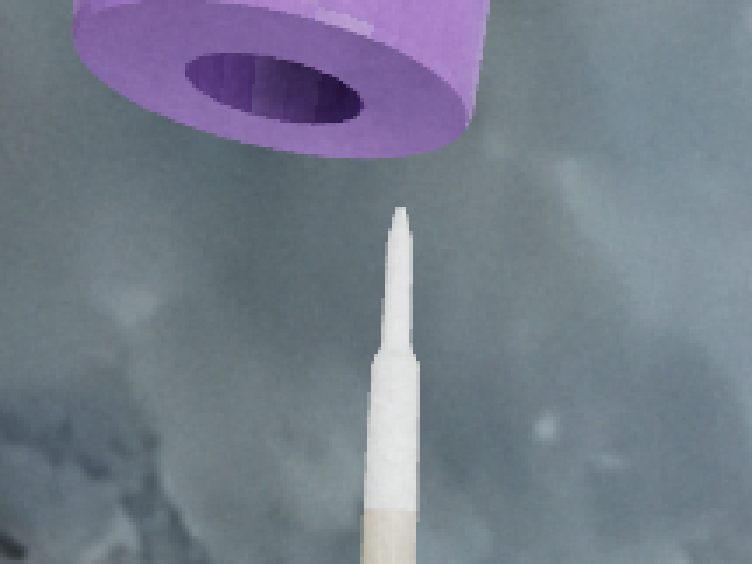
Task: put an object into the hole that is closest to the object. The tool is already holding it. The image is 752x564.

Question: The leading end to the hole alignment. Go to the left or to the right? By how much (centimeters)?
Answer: Left, 0.93 cm
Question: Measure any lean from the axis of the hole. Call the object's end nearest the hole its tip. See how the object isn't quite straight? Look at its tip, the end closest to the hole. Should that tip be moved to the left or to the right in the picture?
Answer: Right
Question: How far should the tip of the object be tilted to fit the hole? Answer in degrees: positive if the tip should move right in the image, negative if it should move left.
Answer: +6.6°
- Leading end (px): (400, 208)
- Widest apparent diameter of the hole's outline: 183 px
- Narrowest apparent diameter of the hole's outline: 61 px
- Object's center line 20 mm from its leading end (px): (390, 509)
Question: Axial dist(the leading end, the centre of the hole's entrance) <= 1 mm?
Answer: No
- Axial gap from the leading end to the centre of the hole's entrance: 0.60 cm
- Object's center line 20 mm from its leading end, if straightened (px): (357, 506)
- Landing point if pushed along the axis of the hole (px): (414, 113)
